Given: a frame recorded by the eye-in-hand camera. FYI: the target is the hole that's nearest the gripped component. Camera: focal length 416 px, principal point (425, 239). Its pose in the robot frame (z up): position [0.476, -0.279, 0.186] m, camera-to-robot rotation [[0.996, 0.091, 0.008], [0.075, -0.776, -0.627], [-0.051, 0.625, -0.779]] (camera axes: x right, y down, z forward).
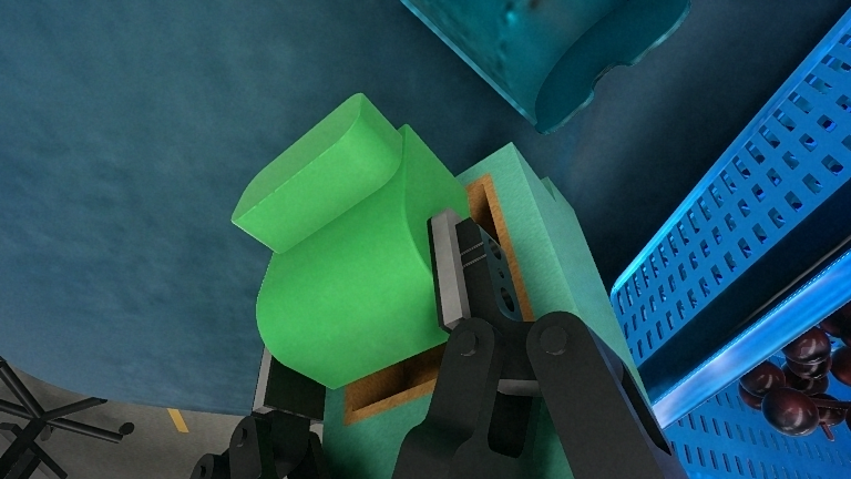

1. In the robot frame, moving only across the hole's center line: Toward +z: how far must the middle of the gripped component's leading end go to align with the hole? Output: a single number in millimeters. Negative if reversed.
3.0
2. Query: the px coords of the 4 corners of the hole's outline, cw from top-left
(356, 259), (483, 183), (527, 341), (352, 412)
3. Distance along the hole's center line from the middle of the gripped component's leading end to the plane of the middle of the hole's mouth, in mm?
4.3 mm
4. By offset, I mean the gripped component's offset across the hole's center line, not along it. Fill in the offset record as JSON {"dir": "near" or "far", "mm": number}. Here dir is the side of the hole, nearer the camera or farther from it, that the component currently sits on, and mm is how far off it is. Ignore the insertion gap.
{"dir": "far", "mm": 5.3}
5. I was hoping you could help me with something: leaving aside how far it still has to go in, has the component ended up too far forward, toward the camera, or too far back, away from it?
back
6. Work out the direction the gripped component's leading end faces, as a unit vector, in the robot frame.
[0.67, -0.74, -0.10]
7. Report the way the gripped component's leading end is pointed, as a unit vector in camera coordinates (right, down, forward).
[0.61, 0.57, 0.55]
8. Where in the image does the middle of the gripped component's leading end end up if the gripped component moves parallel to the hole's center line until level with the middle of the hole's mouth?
(411, 289)
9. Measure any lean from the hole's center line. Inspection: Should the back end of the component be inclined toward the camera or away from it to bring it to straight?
The back end should be inclined 5.1° toward the camera.
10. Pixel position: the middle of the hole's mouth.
(421, 290)
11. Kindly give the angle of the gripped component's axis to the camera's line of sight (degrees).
54.9
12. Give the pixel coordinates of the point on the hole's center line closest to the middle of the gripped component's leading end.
(414, 285)
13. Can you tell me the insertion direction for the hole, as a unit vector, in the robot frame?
[0.65, -0.73, -0.21]
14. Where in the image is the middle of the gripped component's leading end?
(403, 284)
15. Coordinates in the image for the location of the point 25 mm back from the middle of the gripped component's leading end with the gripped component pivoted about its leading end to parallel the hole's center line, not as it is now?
(356, 252)
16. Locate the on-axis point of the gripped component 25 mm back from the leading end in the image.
(356, 246)
